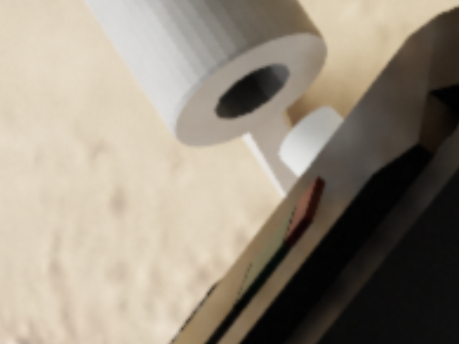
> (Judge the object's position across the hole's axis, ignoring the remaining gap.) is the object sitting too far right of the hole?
yes
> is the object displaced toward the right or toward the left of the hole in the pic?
toward the right
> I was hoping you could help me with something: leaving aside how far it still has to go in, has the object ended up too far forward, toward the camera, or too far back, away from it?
back
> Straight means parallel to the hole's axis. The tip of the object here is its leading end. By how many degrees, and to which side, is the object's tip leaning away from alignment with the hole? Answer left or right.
10 degrees, left
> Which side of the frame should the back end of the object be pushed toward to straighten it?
Left
